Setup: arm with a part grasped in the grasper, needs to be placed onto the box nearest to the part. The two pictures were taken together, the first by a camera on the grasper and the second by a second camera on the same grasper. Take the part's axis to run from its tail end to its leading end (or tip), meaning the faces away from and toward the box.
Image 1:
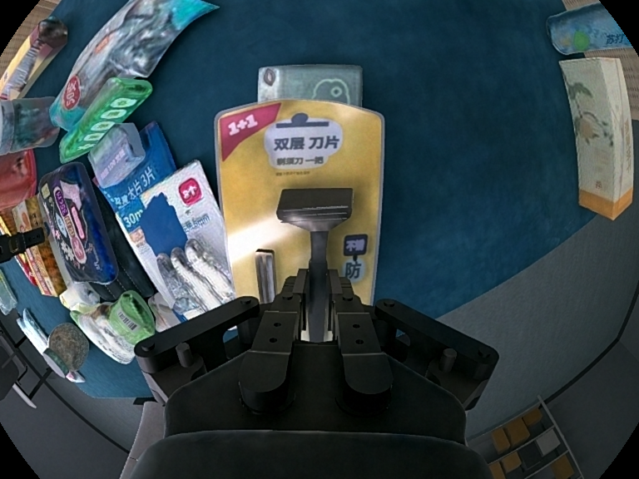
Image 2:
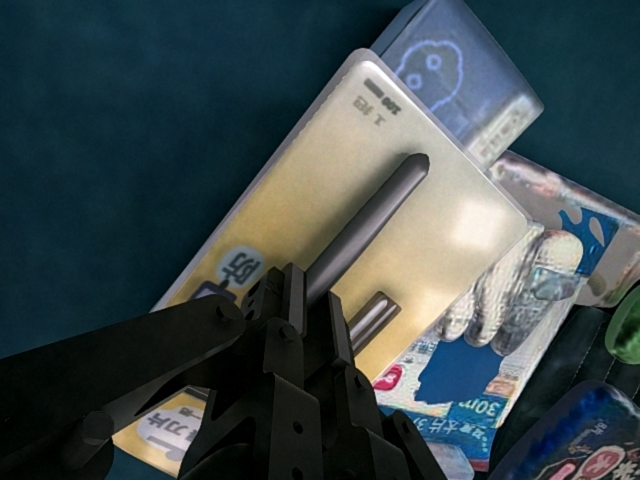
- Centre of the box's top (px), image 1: (305, 243)
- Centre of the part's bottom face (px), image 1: (301, 257)
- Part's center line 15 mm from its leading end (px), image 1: (300, 269)
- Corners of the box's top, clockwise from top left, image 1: (255, 64), (363, 66), (340, 360), (269, 358)
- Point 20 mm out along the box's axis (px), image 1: (303, 254)
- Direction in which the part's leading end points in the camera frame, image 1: [0.00, -0.38, 0.93]
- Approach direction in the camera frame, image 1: [-0.01, -0.38, 0.92]
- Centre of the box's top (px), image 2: (298, 267)
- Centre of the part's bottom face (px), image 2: (293, 324)
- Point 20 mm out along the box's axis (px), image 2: (302, 285)
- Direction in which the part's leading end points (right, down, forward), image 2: [-0.13, -0.35, 0.93]
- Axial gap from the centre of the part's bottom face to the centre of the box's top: 42.1 mm
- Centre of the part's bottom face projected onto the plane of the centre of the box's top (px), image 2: (288, 279)
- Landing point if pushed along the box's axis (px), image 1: (305, 233)
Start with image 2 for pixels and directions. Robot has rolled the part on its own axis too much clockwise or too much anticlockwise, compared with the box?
anticlockwise
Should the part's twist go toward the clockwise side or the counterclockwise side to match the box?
clockwise
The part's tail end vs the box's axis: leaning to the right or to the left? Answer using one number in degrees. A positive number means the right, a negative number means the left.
0
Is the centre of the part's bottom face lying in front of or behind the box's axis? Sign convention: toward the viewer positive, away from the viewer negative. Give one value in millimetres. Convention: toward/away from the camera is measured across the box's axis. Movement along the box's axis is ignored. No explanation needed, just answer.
-5.7
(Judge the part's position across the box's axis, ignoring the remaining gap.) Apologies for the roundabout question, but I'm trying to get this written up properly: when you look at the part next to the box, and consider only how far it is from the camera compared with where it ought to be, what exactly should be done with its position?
Move it closer to the camera
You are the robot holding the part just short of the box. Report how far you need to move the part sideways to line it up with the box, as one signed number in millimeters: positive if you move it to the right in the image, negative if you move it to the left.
+6.3 mm
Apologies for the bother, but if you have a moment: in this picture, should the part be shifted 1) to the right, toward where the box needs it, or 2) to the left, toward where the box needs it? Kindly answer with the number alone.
1
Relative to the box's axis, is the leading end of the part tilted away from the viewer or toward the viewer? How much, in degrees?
Toward, 1°
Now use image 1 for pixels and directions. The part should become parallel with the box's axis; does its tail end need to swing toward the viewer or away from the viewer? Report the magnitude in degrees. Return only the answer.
0°
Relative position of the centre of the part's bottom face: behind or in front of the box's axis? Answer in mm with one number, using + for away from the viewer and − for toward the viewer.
-8.5
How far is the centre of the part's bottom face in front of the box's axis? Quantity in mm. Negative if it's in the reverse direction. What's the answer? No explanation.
+8.5
